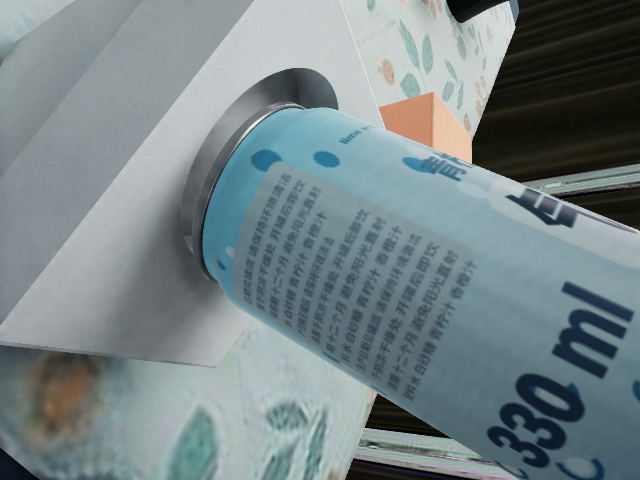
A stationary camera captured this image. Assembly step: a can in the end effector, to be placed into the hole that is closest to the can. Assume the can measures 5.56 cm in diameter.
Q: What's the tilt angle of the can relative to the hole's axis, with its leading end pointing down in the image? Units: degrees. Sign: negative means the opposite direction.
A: 7
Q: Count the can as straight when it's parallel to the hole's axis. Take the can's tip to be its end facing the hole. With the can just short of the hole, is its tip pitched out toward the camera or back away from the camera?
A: Out toward the camera
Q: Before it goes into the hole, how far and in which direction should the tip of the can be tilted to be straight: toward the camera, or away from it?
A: 3° away from the camera
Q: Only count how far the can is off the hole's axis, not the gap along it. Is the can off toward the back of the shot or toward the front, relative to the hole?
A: Toward the front
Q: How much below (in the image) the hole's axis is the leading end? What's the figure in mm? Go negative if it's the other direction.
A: 6.4
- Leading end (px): [259, 195]
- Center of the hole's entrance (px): [269, 174]
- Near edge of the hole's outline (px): [210, 130]
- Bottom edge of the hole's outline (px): [208, 263]
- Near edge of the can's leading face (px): [211, 164]
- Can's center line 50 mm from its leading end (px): [431, 281]
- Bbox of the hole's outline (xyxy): [180, 68, 338, 265]
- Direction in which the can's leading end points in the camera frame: [-0.83, -0.43, 0.35]
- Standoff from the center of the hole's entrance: 5.9 mm
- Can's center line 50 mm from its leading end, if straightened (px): [415, 304]
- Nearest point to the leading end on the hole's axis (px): [284, 184]
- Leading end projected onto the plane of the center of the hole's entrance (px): [244, 185]
